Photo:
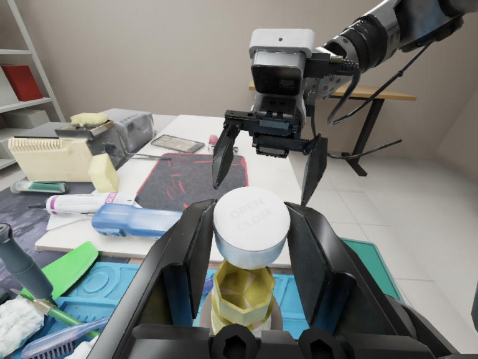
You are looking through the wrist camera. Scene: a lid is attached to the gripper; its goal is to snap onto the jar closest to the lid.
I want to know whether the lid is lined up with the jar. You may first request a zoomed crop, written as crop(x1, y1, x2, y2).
crop(180, 199, 340, 359)
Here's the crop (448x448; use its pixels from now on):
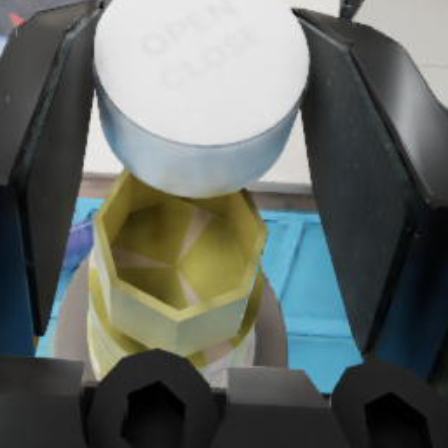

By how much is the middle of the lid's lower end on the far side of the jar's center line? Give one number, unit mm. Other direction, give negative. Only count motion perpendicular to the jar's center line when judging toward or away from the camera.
+13.8

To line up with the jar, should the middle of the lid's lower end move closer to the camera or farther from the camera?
Closer

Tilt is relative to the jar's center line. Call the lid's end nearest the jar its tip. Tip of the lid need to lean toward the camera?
Yes

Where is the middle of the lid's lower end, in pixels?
(195, 99)

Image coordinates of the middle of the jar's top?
(180, 223)

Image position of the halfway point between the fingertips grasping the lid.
(196, 14)

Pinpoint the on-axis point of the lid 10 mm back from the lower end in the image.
(198, 68)

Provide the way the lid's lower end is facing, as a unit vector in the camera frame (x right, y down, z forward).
[-0.02, 0.72, 0.70]

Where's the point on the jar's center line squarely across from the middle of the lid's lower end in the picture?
(187, 165)

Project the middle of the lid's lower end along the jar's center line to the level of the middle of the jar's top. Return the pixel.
(188, 156)
